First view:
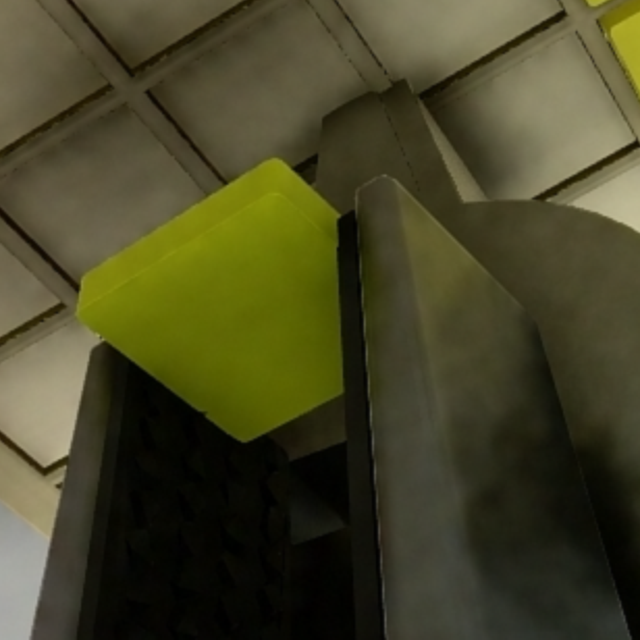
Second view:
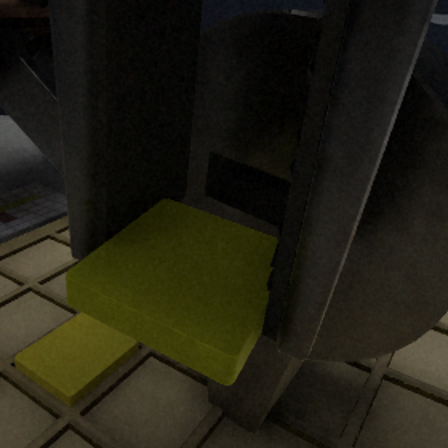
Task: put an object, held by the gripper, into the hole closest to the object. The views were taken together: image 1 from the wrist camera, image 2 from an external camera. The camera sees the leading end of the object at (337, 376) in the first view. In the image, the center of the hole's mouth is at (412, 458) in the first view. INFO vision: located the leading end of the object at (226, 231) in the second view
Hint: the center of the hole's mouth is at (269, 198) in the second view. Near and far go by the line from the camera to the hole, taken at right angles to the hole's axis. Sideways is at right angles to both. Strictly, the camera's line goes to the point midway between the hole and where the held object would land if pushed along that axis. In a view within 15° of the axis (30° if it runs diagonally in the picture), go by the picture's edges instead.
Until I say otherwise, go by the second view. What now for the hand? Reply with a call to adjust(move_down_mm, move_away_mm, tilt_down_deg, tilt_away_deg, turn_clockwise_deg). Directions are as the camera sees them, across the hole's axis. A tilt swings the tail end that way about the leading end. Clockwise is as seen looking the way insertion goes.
adjust(-0.5, 0.0, -8, 4, -1)
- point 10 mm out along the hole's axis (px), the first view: (368, 408)
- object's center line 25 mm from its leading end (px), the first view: (171, 236)
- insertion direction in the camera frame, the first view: [0.52, 0.69, 0.51]
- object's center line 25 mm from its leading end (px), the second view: (140, 328)
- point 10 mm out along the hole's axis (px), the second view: (242, 217)
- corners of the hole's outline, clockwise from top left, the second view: (209, 151), (349, 203), (337, 253), (204, 194)
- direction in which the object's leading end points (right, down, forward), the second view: [0.44, -0.32, 0.84]
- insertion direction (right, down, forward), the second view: [0.57, -0.25, 0.78]
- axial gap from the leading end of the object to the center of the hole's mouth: 15.8 mm
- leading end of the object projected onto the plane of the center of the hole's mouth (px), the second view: (271, 201)
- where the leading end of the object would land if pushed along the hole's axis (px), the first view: (408, 457)
